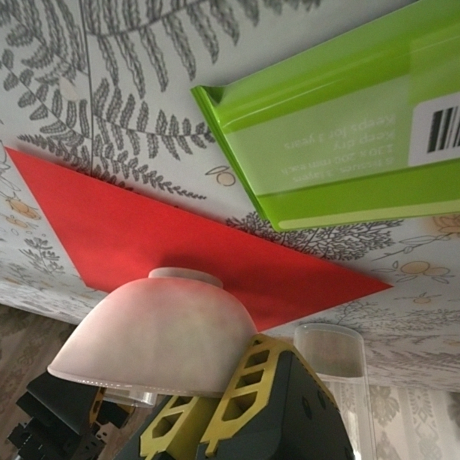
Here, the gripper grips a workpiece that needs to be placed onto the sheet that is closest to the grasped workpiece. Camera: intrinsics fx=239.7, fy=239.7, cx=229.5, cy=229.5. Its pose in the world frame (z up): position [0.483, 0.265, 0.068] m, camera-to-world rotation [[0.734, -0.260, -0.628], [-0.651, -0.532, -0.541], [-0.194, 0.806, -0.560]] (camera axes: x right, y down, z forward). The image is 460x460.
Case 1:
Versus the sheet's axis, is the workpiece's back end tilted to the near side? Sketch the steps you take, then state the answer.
If it were straight, the workpiece would be seen about 70° from end-on
It's seen about 75° from end-on
Its back end leans 75 - 70 = 5° to the far side, so its leading end points to the near side
Final answer: no
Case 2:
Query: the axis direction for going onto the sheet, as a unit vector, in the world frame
[0.00, 0.00, -1.00]
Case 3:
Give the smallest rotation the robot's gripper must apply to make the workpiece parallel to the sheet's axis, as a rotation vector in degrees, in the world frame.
[-8, 0, 0]
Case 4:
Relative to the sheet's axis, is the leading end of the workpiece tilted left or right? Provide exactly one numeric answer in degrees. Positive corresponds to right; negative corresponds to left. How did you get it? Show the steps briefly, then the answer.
Leading end at [187, 279]
50 mm back along its center line: [171, 362]
If it were straight, that would be at [161, 361]
The difference has a component of 10.1 px right
At about 1.74 px/mm, that's 10.1 / 1.74 = 5.8 mm
Its back end leans asin(5.8 / 50) = 7° that way, so its leading end points left
Final answer: -7
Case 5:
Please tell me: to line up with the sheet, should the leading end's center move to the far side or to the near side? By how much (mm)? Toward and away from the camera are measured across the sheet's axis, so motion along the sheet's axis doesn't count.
Unclear from this view: probably between 22.0 mm to the far side and 33.0 mm to the far side. I'd look again from closer, or from another side.
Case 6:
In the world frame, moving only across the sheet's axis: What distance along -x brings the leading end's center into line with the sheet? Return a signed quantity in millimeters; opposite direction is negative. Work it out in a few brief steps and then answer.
Move right ≈ 3.3 mm, along [0.56, -0.83, 0.00]
Move to the far side ≈ 30.6 mm, along [-0.83, -0.56, 0.00]
x: 3.3 × 0.56 + 30.6 × -0.83 = -23.6 mm
Final answer: 23.6
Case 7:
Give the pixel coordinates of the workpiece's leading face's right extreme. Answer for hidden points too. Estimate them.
[222, 285]
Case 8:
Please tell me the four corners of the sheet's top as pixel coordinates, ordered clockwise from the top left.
[2, 144], [396, 286], [252, 334], [86, 286]
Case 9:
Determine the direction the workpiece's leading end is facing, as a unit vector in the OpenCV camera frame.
[0.10, -0.88, 0.47]
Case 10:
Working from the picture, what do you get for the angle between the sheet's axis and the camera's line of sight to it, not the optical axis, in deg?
71°
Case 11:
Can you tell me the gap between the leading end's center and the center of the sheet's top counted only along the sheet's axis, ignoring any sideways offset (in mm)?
6.3 mm
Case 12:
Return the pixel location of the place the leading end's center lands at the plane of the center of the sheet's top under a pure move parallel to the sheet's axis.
[189, 271]
